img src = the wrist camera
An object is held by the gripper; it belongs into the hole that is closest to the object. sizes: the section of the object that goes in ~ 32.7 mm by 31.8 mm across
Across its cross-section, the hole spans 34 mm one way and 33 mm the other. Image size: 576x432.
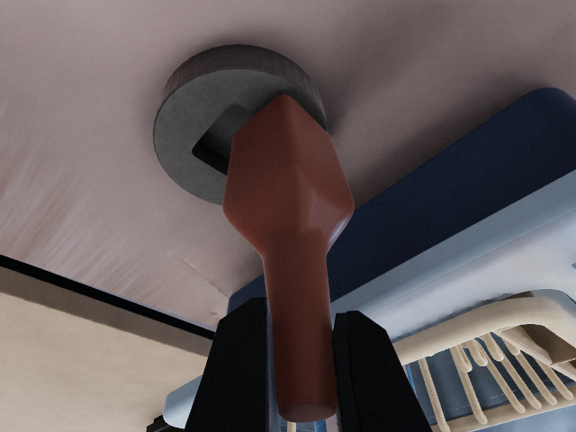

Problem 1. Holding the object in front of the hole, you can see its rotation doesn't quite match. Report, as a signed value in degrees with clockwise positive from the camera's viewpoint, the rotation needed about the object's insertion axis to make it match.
-6.8 degrees
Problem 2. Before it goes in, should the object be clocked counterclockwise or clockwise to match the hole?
counterclockwise
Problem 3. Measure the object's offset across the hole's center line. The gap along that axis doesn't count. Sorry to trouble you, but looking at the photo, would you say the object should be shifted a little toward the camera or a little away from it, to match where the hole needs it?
away
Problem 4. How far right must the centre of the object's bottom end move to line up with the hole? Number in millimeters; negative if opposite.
-16.5
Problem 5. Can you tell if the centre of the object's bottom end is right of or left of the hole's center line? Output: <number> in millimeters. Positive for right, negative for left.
16.5
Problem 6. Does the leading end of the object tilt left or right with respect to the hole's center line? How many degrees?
Left, 0.1°
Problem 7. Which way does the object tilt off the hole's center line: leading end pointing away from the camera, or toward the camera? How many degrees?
Away, 1.2°
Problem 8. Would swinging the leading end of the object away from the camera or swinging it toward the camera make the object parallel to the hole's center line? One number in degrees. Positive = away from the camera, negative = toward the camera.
-1.2
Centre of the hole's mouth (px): (242, 149)
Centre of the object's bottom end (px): (282, 139)
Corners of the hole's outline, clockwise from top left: (233, 99), (298, 144), (250, 189), (186, 153)
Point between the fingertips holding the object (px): (302, 337)
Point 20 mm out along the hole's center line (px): (242, 181)
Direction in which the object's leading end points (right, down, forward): [-0.06, -0.72, 0.69]
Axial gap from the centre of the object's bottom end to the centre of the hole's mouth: 3.0 mm
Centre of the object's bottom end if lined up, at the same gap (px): (242, 153)
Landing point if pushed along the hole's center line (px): (282, 135)
